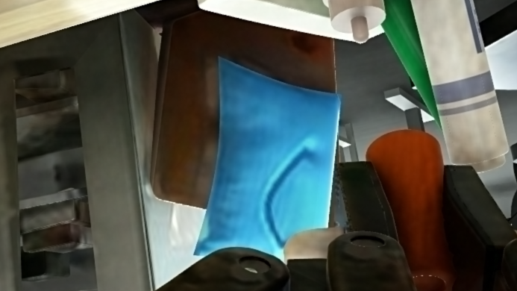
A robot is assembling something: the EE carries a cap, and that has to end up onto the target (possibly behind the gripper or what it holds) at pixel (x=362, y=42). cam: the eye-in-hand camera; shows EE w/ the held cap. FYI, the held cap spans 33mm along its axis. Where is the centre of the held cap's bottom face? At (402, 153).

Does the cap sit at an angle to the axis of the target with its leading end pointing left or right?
Right
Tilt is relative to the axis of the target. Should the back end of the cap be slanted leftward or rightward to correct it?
It should be slanted rightward.
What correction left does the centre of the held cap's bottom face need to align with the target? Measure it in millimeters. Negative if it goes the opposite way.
4
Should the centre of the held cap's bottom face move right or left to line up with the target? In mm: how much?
Left, 4 mm
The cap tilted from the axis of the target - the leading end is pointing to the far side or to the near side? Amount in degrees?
Far side, 28°
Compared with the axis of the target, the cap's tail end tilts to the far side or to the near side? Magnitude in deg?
Near side, 28°
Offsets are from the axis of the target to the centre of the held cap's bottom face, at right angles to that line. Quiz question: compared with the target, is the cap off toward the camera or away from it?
Away from it
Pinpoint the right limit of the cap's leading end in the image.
(440, 147)
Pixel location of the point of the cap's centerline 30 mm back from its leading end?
(420, 274)
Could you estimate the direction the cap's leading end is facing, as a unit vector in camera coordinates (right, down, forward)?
[0.01, -0.78, 0.62]
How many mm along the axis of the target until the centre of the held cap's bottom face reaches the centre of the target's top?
25 mm
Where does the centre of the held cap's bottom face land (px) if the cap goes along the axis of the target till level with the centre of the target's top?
(380, 41)
